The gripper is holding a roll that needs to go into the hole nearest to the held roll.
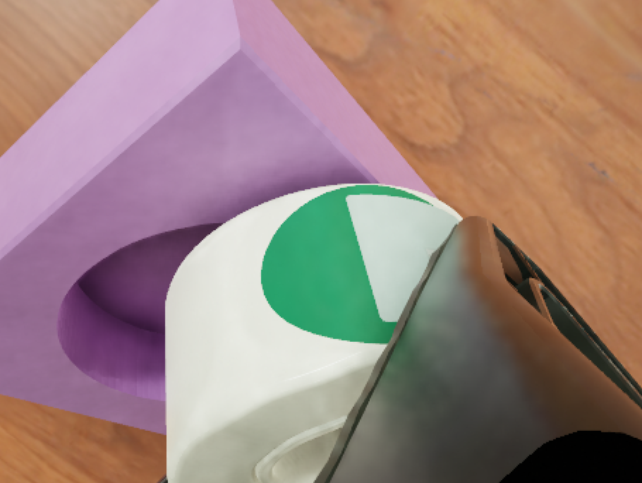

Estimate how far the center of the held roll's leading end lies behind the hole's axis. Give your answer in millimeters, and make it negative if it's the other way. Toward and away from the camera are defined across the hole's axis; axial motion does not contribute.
-8.4

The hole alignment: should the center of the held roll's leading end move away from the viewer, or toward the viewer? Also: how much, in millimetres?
away, 8.4 mm

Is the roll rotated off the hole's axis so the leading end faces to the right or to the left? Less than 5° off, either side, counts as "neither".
neither
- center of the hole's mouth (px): [224, 330]
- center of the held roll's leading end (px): [327, 298]
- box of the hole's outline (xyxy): [58, 222, 367, 402]
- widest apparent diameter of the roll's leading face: 317 px
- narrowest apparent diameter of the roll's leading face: 187 px
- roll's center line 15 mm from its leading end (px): [346, 374]
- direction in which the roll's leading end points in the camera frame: [-0.21, -0.76, 0.62]
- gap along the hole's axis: 3.1 mm
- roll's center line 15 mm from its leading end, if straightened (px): [347, 374]
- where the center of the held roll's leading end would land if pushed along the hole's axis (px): [324, 284]
